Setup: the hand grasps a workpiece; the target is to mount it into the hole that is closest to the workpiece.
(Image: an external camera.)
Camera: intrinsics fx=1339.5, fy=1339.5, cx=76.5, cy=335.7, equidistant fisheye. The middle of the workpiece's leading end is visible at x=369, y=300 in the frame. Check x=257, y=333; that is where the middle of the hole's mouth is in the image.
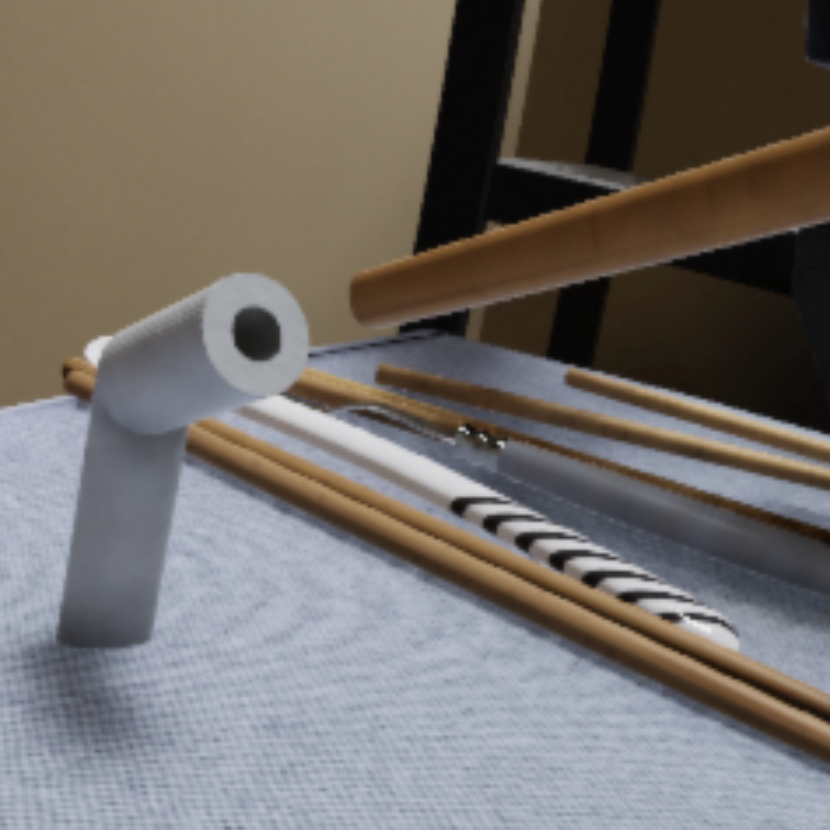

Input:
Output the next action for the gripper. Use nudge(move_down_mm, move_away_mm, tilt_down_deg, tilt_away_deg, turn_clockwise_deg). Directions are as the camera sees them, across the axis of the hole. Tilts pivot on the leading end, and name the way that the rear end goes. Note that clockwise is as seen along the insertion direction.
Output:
nudge(-1.4, 4.7, -4, 1, 0)
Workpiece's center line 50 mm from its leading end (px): x=746, y=197
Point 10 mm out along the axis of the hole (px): x=300, y=315
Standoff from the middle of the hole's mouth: 28.6 mm
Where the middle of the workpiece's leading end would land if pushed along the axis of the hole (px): x=232, y=356
